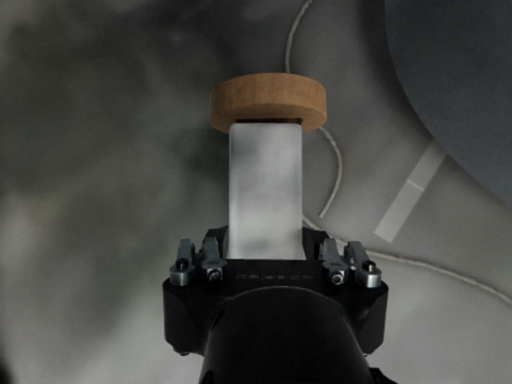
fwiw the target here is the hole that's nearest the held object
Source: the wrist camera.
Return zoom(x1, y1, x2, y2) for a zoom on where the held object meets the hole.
zoom(170, 100, 390, 320)
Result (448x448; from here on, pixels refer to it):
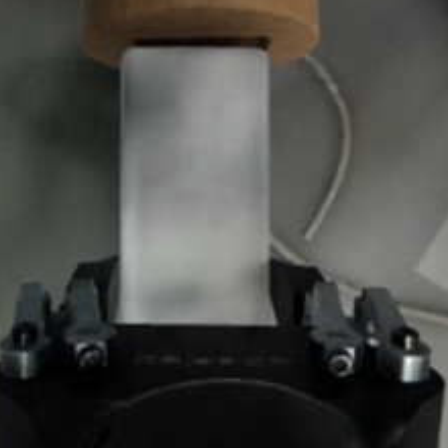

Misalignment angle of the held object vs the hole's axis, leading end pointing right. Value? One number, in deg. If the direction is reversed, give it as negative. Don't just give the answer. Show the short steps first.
Leading end at (194, 54)
50 mm back along its center line: (193, 181)
If it were straight, that would be at (197, 181)
The difference has a component of 3.3 px left
At about 2.56 px/mm, that's 3.3 / 2.56 = 1.3 mm
Its rear end leans asin(1.3 / 50) = 1° that way, so its leading end points right
=> 1

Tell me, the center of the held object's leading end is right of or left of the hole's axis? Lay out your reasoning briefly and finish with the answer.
Leading end at (194, 54), hole at (199, 49)
Gap along the axis ≈ 7.5 mm
Pushed straight in, it lands at (194, 36)
Its miss has a component of 5.0 px left
Scale that way ≈ 2.44 px/mm
Offset = 5.0 / 2.44 = 2.0 mm
=> Left

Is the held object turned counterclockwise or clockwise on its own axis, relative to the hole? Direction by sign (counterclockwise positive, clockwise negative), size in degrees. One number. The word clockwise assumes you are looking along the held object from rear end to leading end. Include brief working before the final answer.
Across its leading end, its midline runs from (126, 54) to (261, 55)
Matched to the hole, that would run from (127, 54) to (262, 54)
So it's rolled about 1° clockwise
=> -1

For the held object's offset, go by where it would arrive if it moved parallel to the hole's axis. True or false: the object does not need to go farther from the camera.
False

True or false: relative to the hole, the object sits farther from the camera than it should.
False

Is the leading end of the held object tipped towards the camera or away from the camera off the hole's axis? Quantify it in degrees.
1° towards

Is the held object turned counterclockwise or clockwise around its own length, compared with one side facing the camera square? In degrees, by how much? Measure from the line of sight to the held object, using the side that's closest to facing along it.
2° clockwise

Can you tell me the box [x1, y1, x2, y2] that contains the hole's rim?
[127, 35, 274, 60]

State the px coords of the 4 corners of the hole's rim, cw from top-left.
(127, 39), (274, 35), (263, 57), (133, 60)

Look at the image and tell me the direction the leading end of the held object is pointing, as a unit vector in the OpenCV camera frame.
[0.01, -1.00, 0.03]
